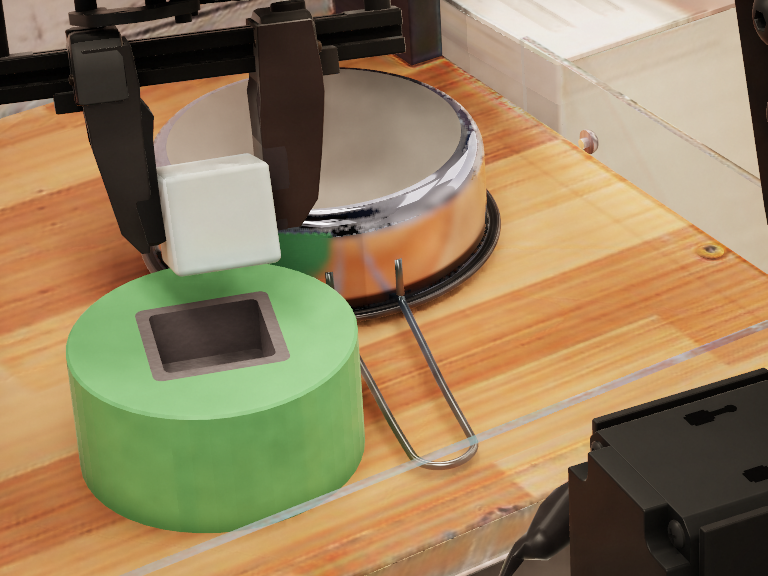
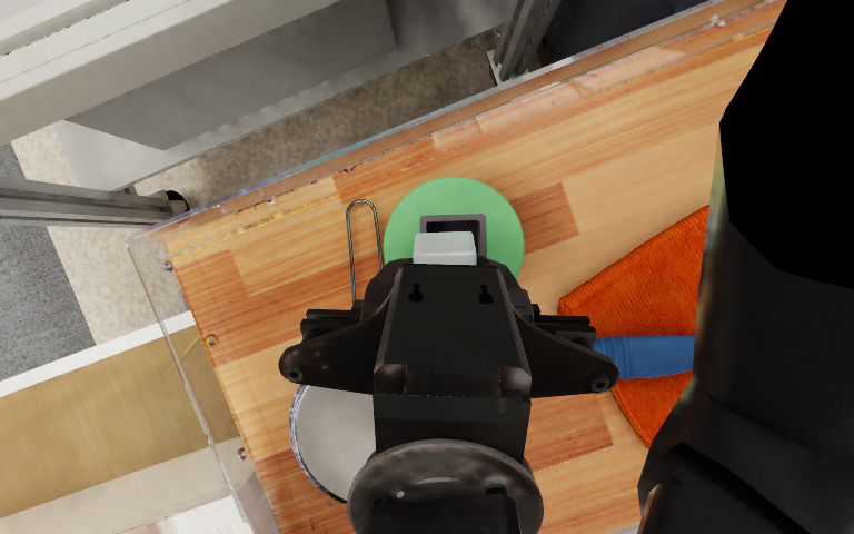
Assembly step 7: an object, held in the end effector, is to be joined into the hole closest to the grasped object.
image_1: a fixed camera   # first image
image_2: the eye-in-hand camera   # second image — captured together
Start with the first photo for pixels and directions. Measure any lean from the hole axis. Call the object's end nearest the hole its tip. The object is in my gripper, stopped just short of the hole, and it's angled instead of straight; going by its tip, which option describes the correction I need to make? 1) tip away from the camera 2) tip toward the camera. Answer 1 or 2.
1

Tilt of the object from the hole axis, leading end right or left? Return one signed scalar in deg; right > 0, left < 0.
2

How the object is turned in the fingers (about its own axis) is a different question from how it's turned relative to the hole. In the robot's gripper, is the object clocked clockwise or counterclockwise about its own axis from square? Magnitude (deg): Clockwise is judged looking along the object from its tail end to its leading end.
counterclockwise, 4°

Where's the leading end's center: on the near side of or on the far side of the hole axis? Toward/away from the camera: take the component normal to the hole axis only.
far side
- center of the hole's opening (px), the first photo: (211, 335)
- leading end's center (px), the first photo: (222, 263)
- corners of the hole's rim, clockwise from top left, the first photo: (147, 315), (256, 298), (277, 355), (164, 373)
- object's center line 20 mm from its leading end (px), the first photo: (210, 178)
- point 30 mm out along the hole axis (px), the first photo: (200, 224)
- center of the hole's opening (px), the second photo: (453, 247)
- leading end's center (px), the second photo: (444, 257)
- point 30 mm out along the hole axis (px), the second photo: (455, 249)
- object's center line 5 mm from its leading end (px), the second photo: (444, 261)
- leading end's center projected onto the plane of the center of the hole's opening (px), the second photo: (444, 255)
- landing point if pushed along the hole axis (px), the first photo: (227, 324)

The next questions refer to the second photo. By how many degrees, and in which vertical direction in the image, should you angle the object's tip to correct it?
22° down
